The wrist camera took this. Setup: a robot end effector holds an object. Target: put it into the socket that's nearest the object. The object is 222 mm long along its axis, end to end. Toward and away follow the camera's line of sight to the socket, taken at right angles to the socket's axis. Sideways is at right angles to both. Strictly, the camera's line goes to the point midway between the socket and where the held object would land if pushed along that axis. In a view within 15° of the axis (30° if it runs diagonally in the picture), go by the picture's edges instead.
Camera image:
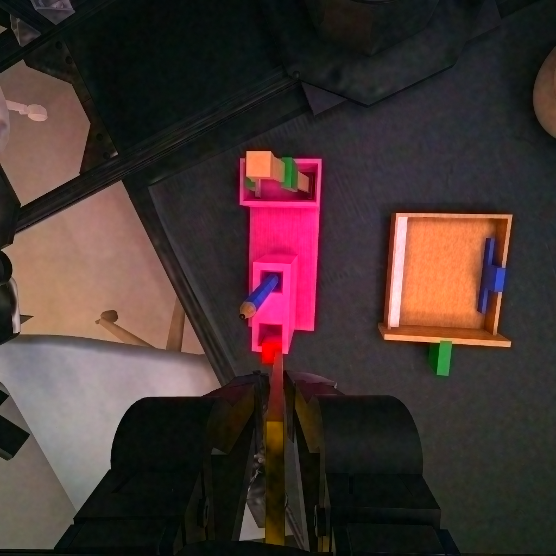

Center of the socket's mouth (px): [270, 335]
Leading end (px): [273, 343]
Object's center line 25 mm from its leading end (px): [273, 346]
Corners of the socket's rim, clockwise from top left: [258, 322], [282, 324], [281, 347], [258, 345]
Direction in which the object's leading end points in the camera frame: [0.01, 0.08, 1.00]
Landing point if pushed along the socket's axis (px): [274, 341]
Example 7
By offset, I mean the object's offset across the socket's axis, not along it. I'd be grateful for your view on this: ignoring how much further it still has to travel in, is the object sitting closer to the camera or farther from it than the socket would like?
farther
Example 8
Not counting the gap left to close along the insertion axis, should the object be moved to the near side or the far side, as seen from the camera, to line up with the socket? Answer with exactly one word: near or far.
near
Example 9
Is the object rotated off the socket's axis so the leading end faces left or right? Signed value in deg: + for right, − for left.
-1
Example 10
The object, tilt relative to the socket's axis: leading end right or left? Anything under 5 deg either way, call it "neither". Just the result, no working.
neither
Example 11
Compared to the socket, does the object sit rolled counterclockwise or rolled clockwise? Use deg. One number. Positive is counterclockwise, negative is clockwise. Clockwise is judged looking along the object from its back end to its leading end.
3
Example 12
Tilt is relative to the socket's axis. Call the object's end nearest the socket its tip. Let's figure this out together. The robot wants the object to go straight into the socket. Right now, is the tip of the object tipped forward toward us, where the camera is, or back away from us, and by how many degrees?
Back away from us, 16 degrees.
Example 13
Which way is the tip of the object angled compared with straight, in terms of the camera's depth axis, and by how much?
Away from the camera, 16°
